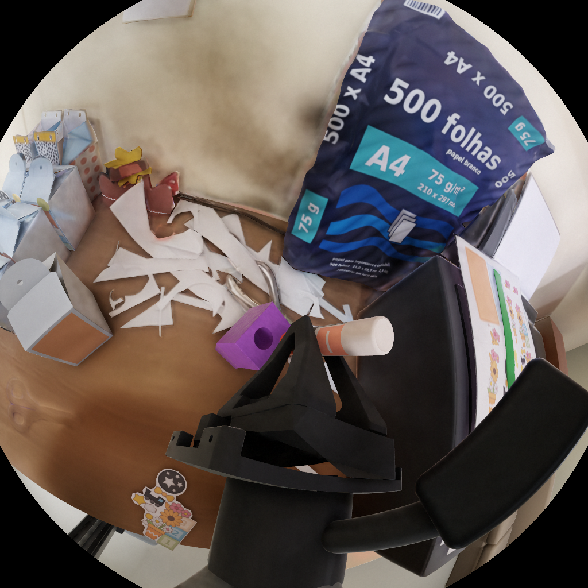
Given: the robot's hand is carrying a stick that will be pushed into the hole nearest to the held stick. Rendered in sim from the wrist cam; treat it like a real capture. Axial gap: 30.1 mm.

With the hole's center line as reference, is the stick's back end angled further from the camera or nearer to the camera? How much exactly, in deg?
Nearer, 6.5°
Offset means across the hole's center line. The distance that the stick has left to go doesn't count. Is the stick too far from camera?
Yes
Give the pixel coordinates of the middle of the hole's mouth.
(263, 338)
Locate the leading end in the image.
(288, 343)
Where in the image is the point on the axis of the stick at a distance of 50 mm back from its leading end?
(336, 339)
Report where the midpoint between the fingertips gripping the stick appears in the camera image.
(311, 327)
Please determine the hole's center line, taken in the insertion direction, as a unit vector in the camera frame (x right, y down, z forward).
[-0.64, 0.19, 0.74]
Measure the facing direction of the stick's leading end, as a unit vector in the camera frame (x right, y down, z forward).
[-0.55, 0.21, 0.81]
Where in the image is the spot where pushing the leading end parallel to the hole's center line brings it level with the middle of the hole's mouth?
(266, 343)
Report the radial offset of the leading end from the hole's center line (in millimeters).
5.1 mm
